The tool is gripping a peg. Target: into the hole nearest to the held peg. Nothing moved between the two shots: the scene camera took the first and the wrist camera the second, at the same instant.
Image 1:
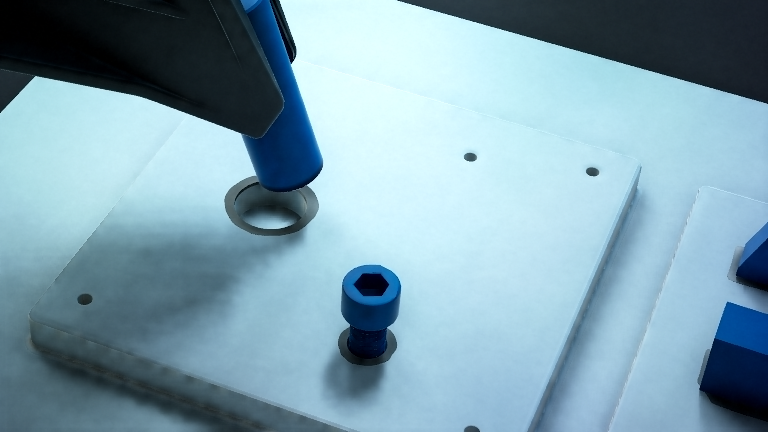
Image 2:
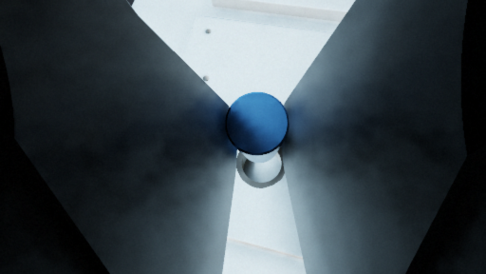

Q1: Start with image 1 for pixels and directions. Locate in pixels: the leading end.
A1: [291, 170]
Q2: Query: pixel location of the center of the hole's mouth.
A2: [270, 204]
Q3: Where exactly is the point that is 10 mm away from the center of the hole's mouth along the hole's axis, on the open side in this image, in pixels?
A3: [271, 172]
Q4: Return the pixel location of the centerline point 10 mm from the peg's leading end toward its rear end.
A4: [279, 138]
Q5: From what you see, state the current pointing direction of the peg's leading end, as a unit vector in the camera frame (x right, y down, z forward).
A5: [0.23, 0.73, 0.65]
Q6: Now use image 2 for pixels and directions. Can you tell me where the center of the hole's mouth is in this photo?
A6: [261, 162]
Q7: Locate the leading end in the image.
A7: [259, 143]
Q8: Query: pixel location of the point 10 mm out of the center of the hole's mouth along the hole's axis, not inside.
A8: [260, 154]
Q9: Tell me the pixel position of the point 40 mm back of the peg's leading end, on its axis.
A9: [257, 128]
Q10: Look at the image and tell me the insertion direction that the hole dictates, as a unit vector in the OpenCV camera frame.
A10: [0.09, 0.40, 0.91]
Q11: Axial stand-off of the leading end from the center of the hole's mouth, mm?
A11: 10.9 mm
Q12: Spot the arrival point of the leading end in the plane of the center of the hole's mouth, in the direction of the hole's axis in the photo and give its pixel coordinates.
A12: [260, 153]
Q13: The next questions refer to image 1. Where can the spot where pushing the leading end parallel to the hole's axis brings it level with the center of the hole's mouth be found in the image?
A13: [290, 205]
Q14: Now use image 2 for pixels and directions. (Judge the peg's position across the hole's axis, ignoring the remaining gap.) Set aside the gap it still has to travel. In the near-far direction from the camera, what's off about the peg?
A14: It's too far from the camera.
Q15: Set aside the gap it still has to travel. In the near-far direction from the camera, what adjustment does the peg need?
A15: Move it nearer the camera.
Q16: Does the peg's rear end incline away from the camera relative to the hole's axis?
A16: No
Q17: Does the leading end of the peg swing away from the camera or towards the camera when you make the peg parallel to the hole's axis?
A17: Towards
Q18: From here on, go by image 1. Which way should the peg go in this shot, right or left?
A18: It should go left.
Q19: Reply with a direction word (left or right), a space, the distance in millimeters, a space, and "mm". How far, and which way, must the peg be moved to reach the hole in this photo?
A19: left 4.6 mm
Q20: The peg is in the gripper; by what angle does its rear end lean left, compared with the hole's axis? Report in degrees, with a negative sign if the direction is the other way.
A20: 17
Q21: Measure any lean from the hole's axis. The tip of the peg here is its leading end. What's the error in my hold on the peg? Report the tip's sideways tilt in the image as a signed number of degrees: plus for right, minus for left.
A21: 17°
